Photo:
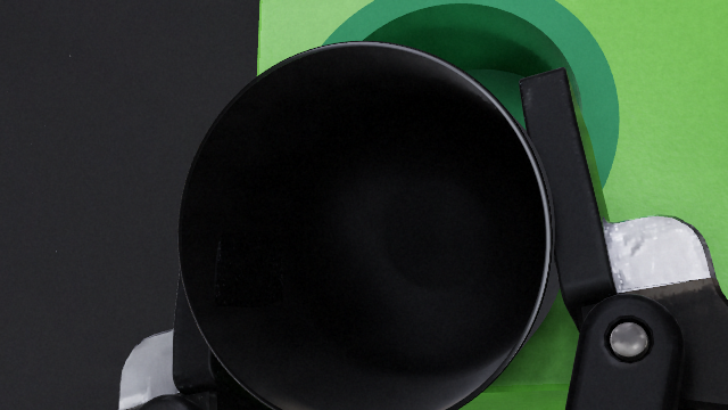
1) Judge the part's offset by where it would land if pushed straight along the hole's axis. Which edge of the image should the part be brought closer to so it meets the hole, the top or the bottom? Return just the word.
top
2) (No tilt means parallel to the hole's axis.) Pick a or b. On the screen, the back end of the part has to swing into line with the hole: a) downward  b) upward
b
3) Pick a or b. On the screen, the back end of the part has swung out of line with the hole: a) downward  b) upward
a
